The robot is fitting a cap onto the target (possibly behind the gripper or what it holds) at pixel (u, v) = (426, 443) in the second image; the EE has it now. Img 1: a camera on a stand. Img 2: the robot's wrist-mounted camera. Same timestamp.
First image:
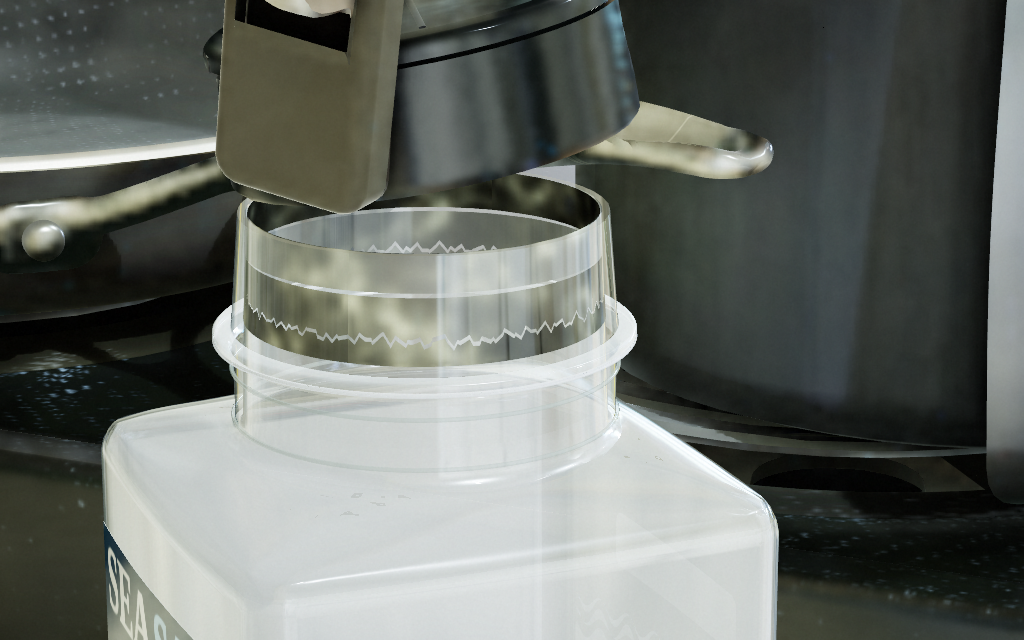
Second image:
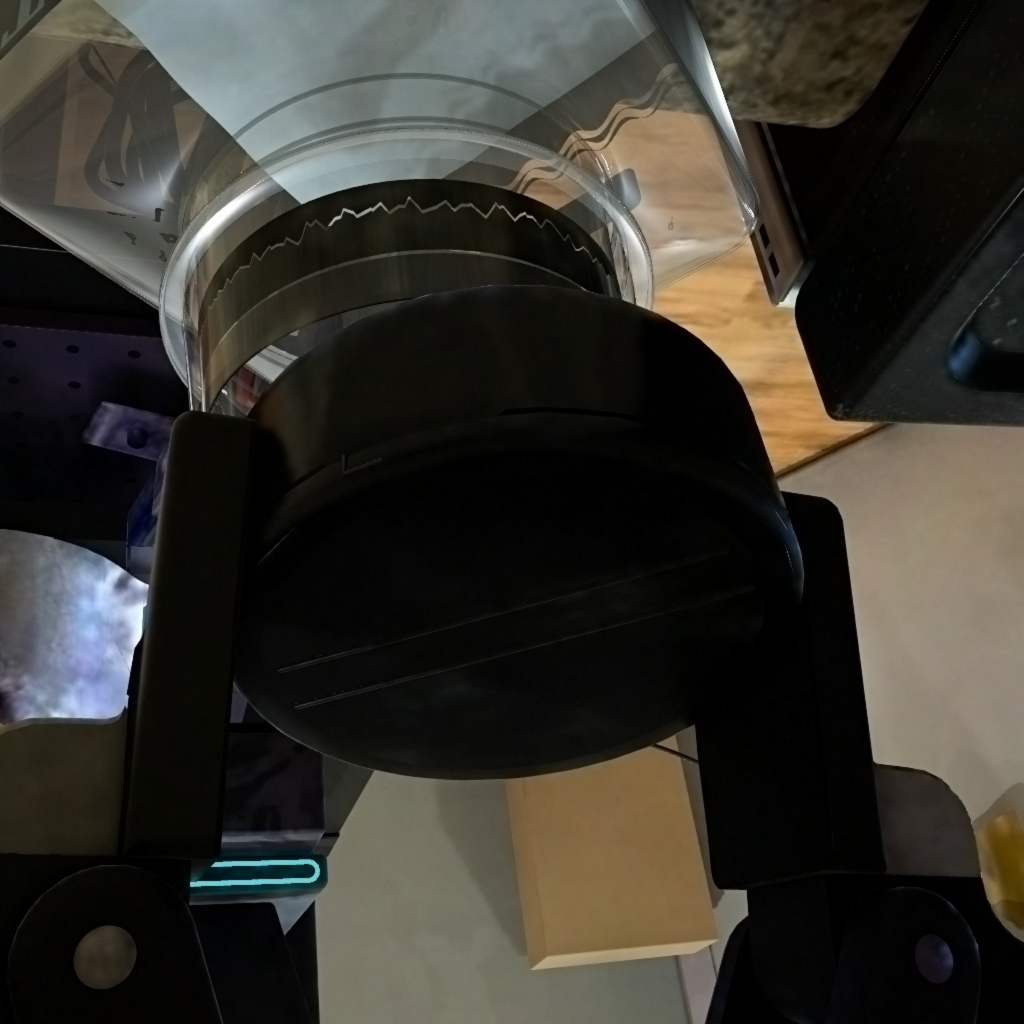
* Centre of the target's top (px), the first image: (423, 208)
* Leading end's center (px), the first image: (435, 145)
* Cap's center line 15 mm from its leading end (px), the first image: (414, 34)
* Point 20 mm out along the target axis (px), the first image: (422, 56)
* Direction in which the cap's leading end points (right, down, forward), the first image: [0.18, 0.95, 0.27]
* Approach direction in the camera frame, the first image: [0.00, 0.96, 0.28]
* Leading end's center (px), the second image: (497, 492)
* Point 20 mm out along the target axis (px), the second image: (445, 610)
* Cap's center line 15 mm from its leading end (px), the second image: (511, 607)
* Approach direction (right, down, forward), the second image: [-0.13, -0.85, 0.51]
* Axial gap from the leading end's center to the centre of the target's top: 7 mm
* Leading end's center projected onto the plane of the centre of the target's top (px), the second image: (489, 438)
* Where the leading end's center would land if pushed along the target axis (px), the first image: (436, 196)
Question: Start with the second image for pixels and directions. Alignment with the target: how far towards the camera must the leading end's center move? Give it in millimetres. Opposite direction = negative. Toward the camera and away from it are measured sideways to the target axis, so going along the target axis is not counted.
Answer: 1
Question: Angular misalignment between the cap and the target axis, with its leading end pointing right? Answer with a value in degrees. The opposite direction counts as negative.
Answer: 1
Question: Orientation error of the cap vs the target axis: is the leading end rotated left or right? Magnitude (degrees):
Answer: Right, 1°
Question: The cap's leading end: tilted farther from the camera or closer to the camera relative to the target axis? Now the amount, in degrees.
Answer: Farther, 10°
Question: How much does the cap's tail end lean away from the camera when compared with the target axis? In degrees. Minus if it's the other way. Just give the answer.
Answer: -10
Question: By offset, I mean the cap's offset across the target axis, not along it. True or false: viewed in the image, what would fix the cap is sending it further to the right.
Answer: False
